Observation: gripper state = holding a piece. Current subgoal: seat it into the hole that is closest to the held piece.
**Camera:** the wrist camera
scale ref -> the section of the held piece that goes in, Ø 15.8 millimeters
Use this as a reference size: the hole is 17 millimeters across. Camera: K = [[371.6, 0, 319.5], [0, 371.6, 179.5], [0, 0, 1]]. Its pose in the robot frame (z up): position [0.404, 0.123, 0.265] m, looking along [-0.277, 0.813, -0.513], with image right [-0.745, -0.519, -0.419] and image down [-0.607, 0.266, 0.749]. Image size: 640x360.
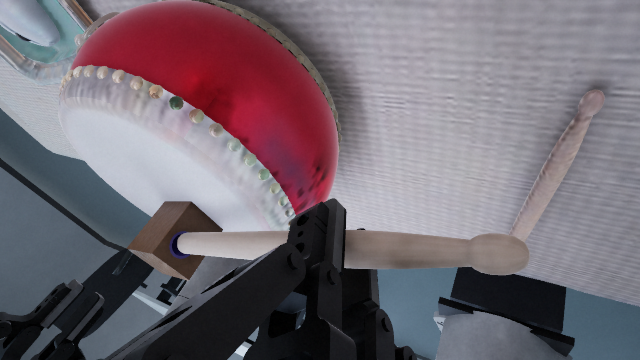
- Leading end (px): (186, 243)
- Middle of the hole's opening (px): (182, 244)
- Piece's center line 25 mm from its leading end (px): (199, 243)
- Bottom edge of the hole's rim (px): (180, 256)
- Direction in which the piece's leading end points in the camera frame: [-0.65, 0.11, 0.75]
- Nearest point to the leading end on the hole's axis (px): (187, 245)
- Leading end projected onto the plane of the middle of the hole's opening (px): (181, 242)
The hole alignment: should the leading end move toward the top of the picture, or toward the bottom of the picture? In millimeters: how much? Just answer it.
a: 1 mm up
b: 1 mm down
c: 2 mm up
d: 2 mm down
d
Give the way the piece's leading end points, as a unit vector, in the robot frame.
[0.21, 0.98, -0.03]
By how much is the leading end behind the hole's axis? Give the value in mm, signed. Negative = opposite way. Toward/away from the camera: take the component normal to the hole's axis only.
-1
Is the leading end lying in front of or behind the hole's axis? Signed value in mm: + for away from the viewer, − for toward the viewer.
-1
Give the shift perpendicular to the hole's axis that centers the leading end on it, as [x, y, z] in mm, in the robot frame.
[-1.6, 0.6, 1.1]
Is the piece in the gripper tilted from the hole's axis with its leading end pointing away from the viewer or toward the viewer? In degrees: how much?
8° away
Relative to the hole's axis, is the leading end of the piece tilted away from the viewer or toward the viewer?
Away
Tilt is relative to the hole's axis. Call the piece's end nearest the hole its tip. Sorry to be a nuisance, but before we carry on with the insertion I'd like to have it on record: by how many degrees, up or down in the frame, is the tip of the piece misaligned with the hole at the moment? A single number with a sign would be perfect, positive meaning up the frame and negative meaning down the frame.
-2°
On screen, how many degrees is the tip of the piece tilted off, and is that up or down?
2°, down
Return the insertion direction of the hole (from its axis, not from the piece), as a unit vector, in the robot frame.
[0.34, 0.94, 0.00]
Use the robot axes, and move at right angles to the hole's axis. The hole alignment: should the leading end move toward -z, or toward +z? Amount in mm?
1 mm +z
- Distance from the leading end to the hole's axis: 2 mm
